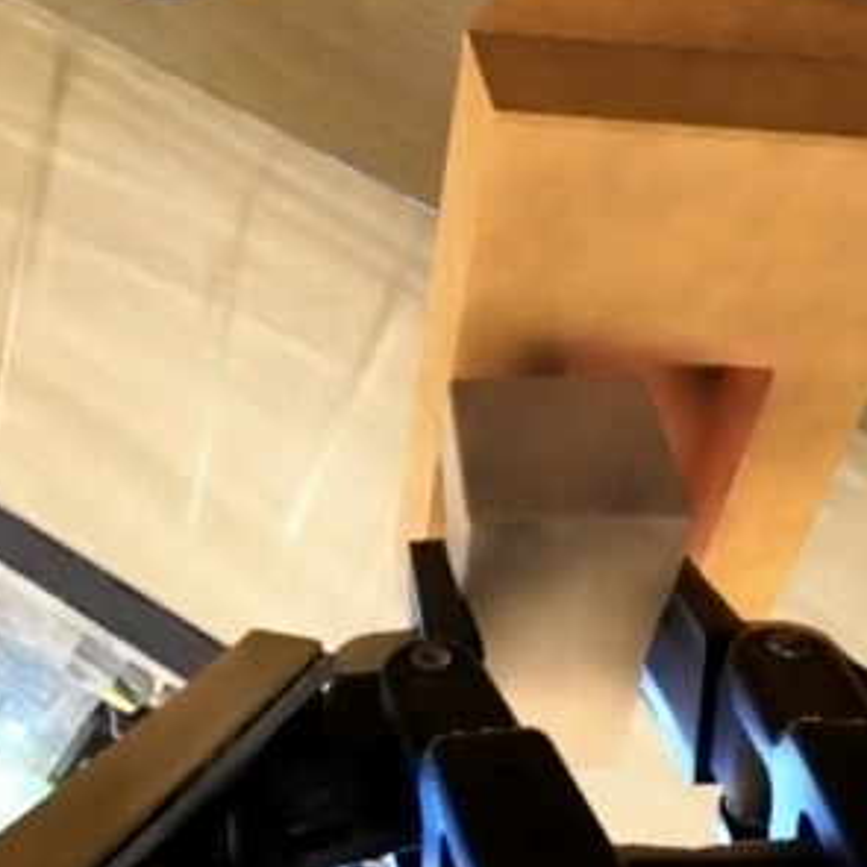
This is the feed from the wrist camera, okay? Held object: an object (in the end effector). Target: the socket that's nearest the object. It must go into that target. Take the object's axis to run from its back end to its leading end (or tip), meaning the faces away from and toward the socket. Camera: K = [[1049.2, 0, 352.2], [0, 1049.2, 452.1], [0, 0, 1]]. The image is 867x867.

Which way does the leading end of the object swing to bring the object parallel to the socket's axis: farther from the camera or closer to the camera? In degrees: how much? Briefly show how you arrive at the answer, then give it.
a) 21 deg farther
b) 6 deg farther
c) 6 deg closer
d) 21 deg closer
If it were straight, the object would be seen about 42° from end-on
It's seen about 48° from end-on
Its back end leans 48 - 42 = 6° farther from the camera, so its leading end points closer to the camera
Final answer: b
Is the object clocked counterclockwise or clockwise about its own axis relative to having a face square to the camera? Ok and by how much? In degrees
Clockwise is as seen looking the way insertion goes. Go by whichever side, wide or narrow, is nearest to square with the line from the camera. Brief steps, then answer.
Across its leading end, its midline runs from (436, 521) to (611, 516)
Square to the camera, that would run from (437, 535) to (612, 501)
So it's rolled about 14° clockwise
Final answer: 14 deg clockwise
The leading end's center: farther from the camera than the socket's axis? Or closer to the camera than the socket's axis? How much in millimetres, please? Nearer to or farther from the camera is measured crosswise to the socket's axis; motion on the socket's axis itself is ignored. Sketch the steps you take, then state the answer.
Leading end at (523, 518), socket at (626, 516)
Gap along the axis ≈ 12.0 mm
Pushed straight in, it lands at (513, 473)
Its miss has a component of 69.6 px closer to the camera
Scale that way ≈ 4.24 px/mm
Offset = 69.6 / 4.24 = 16.4 mm
Final answer: 16.4 mm closer
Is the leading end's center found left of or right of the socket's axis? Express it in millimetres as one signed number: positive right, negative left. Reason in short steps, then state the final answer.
Leading end at (523, 518), socket at (626, 516)
Gap along the axis ≈ 12.0 mm
Pushed straight in, it lands at (513, 473)
Its miss has a component of 96.5 px left
Scale that way ≈ 5.72 px/mm
Offset = 96.5 / 5.72 = 16.9 mm
Final answer: -16.9
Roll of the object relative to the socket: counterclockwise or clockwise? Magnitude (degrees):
5 deg counterclockwise
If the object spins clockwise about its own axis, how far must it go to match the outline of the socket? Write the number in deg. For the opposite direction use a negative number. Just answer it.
5
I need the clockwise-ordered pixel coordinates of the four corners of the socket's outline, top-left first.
(570, 356), (776, 368), (670, 644), (502, 637)
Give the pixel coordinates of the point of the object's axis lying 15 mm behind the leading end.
(538, 588)
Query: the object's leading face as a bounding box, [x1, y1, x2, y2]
[427, 372, 645, 634]
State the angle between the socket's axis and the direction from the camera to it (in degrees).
43
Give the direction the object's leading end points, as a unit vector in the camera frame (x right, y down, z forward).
[-0.03, -0.68, 0.73]
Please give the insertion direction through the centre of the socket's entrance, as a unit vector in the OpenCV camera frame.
[-0.01, -0.61, 0.79]
